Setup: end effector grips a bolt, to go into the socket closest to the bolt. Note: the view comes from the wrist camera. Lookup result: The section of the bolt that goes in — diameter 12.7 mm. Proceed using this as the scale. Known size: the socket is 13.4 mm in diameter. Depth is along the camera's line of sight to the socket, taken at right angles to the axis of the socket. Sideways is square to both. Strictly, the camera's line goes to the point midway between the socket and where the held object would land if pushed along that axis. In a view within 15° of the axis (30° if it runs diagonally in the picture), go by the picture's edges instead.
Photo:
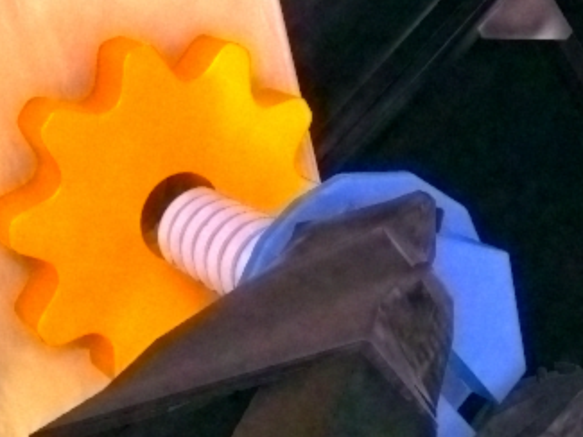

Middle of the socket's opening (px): x=181, y=216
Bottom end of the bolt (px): x=192, y=222
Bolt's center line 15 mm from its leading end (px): x=238, y=246
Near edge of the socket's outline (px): x=147, y=198
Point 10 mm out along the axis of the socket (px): x=215, y=235
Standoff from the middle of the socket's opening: 3.6 mm
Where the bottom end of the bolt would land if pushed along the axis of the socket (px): x=180, y=216

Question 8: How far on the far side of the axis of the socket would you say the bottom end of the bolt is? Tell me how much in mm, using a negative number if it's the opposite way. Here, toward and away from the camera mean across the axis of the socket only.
-0.3

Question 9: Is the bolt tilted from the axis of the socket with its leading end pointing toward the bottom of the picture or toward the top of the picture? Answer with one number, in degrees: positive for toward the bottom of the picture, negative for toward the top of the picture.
0.3

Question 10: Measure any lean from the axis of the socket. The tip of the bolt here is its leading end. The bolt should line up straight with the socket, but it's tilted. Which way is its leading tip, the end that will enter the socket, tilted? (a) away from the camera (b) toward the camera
a

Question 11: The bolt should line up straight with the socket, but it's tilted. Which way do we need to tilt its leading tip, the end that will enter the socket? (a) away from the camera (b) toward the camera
b
